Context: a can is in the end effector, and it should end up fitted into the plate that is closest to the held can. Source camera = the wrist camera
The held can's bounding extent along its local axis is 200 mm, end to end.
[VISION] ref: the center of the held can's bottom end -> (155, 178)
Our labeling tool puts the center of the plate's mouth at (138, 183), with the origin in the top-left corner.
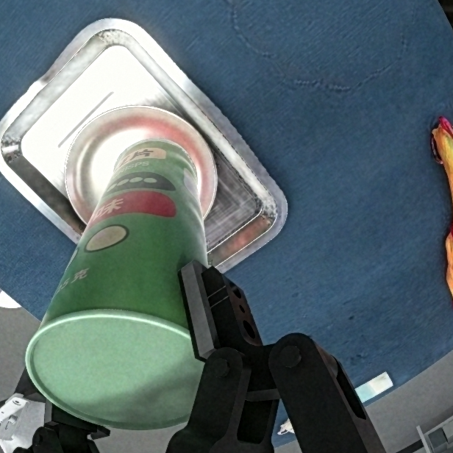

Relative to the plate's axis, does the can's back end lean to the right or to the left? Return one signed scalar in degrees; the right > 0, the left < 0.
1
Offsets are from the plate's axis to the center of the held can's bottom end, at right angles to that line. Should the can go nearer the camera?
No
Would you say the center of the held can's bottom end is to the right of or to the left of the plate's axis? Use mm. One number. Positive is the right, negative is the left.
13.0
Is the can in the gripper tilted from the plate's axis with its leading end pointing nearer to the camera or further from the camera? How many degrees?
1 deg further
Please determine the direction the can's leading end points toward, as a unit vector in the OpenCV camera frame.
[0.04, -0.40, 0.91]
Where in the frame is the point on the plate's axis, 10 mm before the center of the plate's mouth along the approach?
(137, 187)
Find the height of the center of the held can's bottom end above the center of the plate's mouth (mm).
11.5
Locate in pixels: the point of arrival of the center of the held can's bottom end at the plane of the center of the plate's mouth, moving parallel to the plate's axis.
(156, 173)
